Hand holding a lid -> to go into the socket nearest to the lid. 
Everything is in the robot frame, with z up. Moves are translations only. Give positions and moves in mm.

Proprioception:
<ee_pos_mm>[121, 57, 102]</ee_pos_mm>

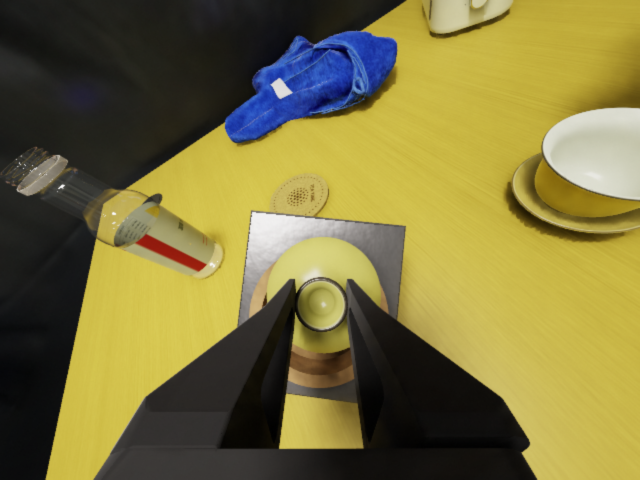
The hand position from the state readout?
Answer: [121, 57, 102]
